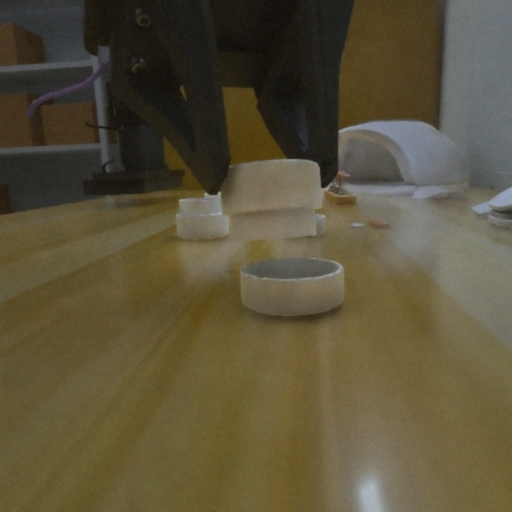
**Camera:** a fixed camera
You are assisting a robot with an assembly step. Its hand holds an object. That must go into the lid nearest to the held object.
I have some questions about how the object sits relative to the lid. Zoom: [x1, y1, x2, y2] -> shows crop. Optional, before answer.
[160, 90, 410, 340]
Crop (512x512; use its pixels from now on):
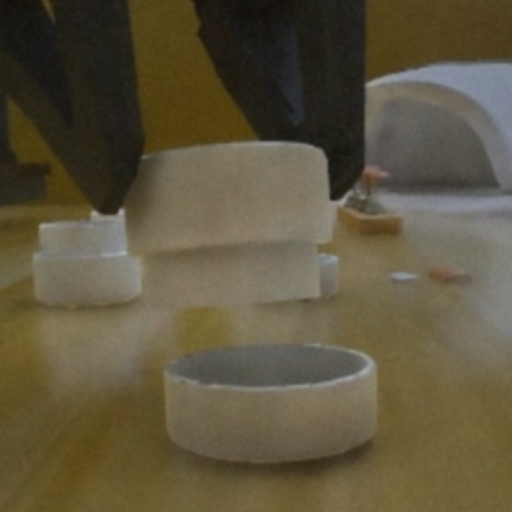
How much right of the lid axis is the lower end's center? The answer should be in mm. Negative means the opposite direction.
-5.5
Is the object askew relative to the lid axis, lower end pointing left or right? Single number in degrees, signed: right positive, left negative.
2.4
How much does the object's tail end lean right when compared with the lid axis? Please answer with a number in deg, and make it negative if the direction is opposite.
-2.4
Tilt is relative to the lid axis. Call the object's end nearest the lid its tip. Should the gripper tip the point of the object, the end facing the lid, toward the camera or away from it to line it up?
Away from it
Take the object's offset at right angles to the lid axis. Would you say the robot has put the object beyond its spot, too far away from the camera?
Yes
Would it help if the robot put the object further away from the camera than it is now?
No
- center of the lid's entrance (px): (269, 363)
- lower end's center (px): (233, 303)
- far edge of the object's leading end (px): (235, 301)
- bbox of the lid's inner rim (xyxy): [172, 344, 366, 386]
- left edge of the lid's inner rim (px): (172, 366)
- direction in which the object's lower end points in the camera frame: [0.07, 1.00, 0.06]
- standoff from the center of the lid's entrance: 8.7 mm
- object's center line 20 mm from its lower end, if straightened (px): (229, 181)
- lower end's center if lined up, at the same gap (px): (267, 310)
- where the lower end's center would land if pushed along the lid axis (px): (235, 354)
